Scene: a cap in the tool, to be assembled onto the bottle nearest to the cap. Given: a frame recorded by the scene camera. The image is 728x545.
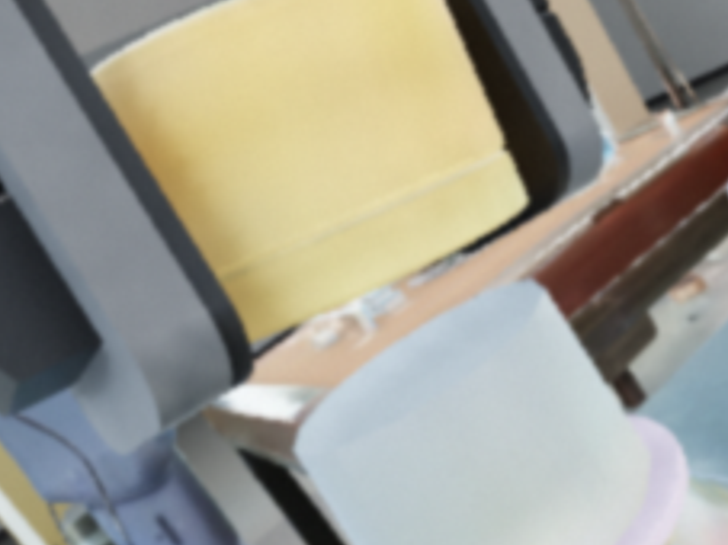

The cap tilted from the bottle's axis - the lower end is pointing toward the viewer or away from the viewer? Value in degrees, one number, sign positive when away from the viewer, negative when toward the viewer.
-1
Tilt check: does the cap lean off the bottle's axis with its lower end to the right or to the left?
left
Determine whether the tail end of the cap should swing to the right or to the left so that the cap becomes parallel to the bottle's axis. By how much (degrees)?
left, 8°
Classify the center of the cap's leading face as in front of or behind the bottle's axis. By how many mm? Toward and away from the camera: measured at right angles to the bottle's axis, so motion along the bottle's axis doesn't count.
in front, 2.7 mm
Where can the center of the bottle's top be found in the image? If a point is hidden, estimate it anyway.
(418, 360)
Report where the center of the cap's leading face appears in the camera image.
(359, 275)
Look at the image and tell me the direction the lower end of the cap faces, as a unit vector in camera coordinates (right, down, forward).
[0.39, 0.90, 0.18]
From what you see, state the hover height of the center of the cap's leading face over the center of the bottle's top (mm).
9.9 mm
